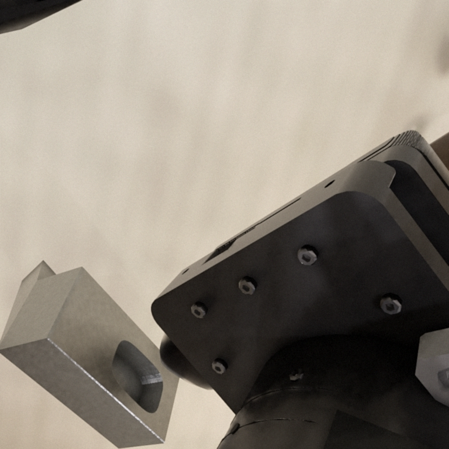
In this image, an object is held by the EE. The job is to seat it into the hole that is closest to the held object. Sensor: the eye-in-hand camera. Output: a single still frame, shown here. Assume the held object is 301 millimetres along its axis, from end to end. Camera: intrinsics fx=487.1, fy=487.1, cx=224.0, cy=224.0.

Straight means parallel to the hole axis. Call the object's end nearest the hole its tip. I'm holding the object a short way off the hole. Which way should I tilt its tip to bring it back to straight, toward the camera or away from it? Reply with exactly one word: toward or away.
toward

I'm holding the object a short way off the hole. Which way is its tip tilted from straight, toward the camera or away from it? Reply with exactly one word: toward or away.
away

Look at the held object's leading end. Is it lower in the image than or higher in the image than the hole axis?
Higher

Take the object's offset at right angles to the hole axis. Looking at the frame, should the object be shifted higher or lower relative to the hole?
Lower

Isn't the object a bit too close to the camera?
No
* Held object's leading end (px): [180, 364]
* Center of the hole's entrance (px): [139, 376]
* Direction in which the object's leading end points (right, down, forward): [-0.66, 0.50, 0.57]
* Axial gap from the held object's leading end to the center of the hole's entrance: 13.7 mm
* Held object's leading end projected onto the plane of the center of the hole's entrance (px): [159, 368]
